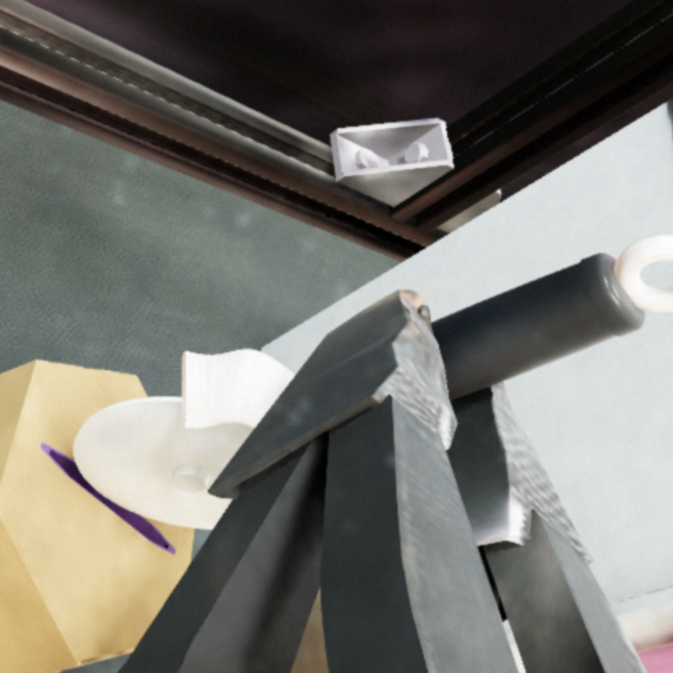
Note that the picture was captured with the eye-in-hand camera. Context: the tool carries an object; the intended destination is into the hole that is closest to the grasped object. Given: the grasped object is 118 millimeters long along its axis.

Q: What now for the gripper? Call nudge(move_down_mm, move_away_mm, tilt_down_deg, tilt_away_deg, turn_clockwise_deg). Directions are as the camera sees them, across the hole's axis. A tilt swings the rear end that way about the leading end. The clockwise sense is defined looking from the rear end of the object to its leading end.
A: nudge(0.5, 2.2, 2, 11, 0)
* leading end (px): (112,499)
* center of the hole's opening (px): (112,501)
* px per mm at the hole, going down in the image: 5.4
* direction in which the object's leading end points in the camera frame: [-0.79, 0.40, 0.47]
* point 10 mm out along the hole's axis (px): (155,487)
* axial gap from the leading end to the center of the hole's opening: 1.7 mm
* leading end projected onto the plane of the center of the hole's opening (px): (104,501)
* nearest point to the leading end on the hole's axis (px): (119,499)
